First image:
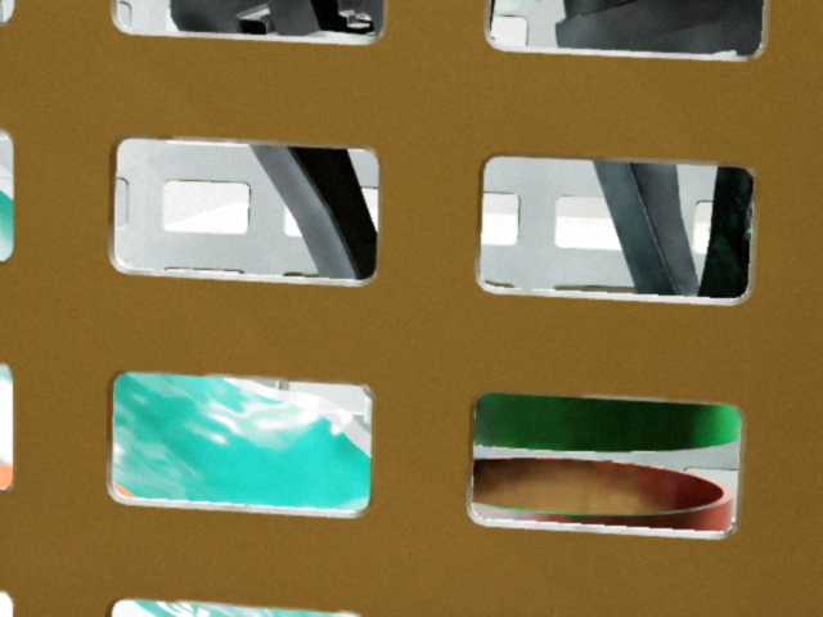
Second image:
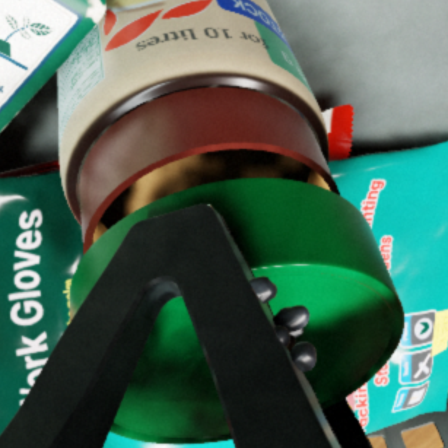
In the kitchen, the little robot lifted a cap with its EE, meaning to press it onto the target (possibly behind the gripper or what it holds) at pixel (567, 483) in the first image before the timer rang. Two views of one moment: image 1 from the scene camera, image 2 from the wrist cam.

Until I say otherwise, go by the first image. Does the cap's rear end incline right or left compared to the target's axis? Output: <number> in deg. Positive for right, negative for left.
0
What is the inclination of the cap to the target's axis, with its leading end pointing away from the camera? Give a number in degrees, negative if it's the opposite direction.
-1
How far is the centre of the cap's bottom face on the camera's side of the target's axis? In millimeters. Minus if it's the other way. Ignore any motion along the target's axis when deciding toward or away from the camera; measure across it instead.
1.4
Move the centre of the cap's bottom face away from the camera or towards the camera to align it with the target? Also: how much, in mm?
away, 1.4 mm
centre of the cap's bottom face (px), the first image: (552, 425)
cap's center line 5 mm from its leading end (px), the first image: (553, 397)
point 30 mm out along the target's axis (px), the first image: (575, 317)
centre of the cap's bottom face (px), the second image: (230, 286)
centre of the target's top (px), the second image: (219, 240)
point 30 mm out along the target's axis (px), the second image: (248, 355)
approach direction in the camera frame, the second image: [-0.27, -0.71, 0.65]
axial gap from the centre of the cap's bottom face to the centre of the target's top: 10.6 mm
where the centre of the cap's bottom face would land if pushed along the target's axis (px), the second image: (221, 250)
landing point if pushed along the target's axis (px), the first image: (549, 484)
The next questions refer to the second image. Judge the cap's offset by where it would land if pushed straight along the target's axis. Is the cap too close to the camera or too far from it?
Too far
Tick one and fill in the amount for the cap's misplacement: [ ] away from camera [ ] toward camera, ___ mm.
Away from camera, 3.5 mm
